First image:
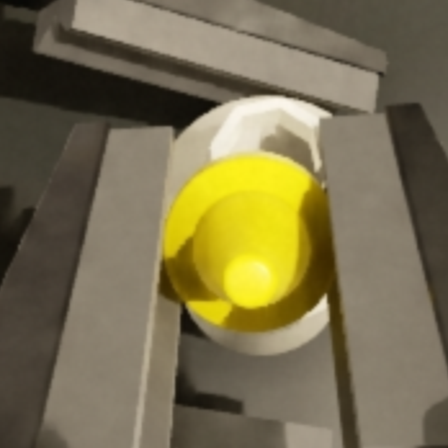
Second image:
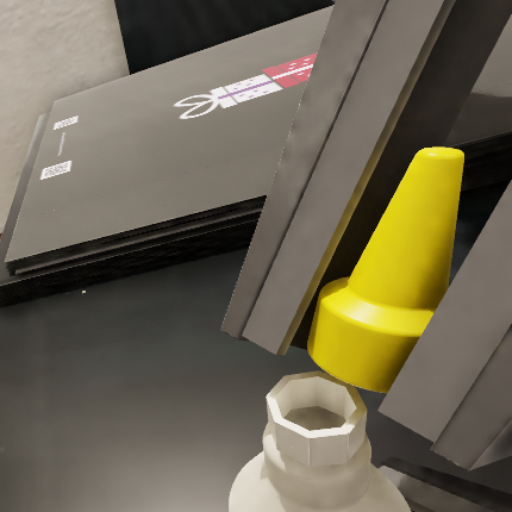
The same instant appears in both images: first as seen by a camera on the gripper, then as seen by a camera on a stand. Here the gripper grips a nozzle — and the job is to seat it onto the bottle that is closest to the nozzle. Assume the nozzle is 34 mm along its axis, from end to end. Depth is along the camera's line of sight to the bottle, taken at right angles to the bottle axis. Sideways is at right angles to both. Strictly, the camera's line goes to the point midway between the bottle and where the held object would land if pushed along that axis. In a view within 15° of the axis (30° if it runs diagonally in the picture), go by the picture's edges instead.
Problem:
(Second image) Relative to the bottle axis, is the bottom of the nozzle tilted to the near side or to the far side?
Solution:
near side
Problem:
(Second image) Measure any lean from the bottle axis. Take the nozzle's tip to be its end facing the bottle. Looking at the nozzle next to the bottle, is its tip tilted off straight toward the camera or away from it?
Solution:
Its tip is tilted off toward the camera.
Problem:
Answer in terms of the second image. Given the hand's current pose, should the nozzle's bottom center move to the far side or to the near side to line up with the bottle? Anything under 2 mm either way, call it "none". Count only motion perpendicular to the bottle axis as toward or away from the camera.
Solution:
near side
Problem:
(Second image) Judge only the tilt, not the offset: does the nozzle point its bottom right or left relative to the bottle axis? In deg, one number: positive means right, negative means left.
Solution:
-10
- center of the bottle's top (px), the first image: x=270, y=155
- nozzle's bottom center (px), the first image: x=251, y=232
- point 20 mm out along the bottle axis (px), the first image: x=274, y=116
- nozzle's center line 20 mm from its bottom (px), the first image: x=250, y=258
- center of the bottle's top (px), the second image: x=314, y=402
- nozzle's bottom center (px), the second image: x=371, y=359
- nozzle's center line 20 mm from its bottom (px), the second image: x=408, y=248
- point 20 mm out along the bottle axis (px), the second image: x=313, y=314
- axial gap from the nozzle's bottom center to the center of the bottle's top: 4.5 mm
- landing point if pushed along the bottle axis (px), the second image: x=369, y=378
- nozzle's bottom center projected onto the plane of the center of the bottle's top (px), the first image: x=251, y=238
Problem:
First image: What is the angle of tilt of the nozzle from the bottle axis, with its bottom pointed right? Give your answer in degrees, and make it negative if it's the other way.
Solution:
1
